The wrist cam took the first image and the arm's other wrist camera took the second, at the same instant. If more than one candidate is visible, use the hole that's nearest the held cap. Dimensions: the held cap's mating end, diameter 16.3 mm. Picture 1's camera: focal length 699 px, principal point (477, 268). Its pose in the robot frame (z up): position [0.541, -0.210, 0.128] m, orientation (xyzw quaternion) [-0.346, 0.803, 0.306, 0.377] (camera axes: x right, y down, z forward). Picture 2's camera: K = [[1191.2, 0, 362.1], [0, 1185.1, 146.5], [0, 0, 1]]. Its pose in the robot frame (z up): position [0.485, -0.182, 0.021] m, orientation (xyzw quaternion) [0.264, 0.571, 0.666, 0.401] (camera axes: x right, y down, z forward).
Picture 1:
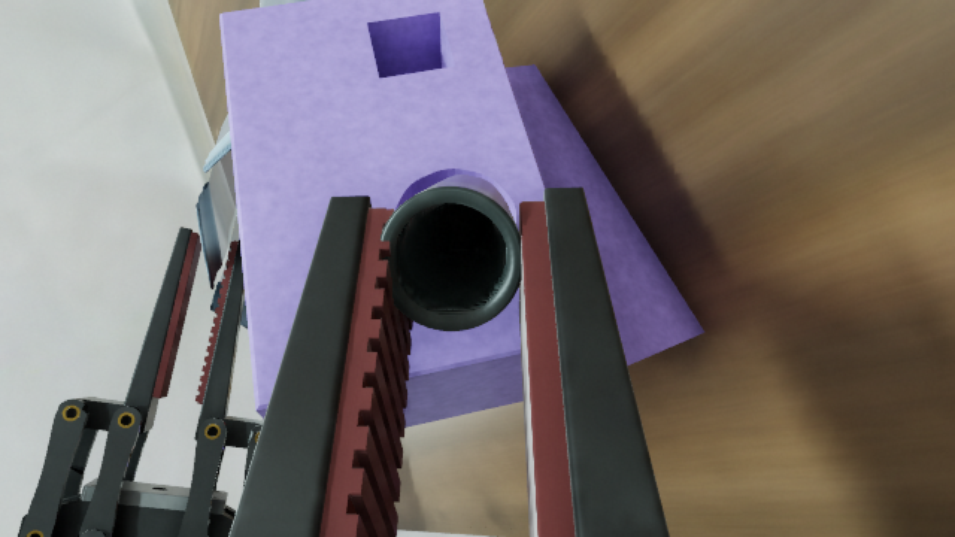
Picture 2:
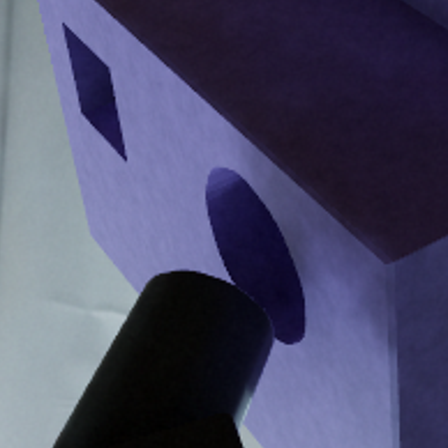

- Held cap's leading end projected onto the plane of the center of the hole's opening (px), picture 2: (278, 279)
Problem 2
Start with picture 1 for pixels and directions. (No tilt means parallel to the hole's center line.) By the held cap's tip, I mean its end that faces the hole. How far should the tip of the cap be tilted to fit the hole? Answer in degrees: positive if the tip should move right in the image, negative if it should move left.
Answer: -3°
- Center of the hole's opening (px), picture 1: (455, 219)
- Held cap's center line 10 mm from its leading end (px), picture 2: (174, 388)
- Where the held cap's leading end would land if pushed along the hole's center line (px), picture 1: (464, 244)
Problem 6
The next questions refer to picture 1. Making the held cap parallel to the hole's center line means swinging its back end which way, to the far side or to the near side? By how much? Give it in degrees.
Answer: 38° to the far side
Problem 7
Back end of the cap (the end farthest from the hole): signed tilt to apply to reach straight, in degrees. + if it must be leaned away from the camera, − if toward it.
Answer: 38°
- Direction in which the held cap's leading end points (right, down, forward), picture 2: [0.30, -0.71, 0.64]
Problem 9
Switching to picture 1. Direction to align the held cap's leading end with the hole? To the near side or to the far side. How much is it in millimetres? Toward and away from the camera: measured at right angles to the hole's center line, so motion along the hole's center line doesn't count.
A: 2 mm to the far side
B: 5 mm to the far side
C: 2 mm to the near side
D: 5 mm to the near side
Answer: B
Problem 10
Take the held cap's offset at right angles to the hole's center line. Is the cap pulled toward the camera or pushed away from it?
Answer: pulled
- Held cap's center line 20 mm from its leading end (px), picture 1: (458, 237)
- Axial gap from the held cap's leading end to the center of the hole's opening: 8 mm
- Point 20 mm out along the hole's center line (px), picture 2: (92, 330)
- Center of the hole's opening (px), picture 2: (253, 256)
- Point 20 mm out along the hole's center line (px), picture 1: (454, 152)
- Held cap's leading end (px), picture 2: (211, 311)
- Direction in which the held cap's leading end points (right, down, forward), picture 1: [0.03, -0.19, 0.98]
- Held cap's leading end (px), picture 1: (464, 219)
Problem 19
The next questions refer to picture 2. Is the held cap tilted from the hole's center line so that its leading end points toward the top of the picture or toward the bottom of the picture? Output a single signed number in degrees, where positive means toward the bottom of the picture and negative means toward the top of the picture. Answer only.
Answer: -33
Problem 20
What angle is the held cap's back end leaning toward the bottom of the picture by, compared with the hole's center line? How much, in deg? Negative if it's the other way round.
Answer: 33
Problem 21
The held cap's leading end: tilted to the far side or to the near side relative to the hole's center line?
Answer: Far side
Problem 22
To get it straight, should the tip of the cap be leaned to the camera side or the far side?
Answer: Lean it 21° to the camera side.
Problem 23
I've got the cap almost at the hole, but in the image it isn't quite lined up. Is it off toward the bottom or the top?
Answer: bottom
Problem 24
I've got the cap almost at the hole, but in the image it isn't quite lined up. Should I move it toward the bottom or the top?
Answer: top
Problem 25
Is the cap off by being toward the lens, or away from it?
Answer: Toward the lens, 4 mm.
